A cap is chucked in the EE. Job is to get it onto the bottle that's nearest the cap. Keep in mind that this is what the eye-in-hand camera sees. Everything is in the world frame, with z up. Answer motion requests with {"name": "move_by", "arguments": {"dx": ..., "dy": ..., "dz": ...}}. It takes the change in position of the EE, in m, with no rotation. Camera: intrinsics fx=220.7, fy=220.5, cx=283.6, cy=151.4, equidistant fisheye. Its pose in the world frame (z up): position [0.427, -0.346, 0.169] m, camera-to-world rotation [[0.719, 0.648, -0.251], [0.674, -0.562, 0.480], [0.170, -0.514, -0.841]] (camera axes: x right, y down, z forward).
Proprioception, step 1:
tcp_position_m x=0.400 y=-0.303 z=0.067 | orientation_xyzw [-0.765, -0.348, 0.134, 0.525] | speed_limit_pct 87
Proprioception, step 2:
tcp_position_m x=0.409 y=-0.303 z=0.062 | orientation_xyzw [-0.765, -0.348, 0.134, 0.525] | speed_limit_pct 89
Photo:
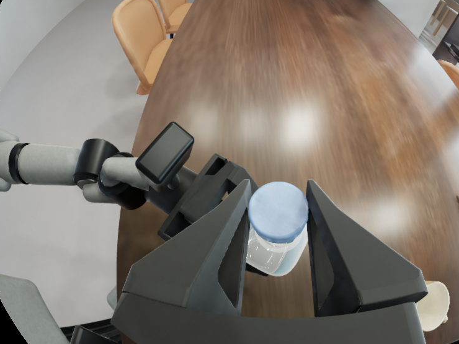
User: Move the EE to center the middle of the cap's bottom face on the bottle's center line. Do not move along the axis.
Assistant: {"name": "move_by", "arguments": {"dx": 0.004, "dy": 0.002, "dz": 0.000}}
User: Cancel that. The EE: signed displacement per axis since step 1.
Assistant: x=0.009 y=0.000 z=-0.005
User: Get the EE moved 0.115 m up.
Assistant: {"name": "move_by", "arguments": {"dx": 0.000, "dy": 0.000, "dz": 0.115}}
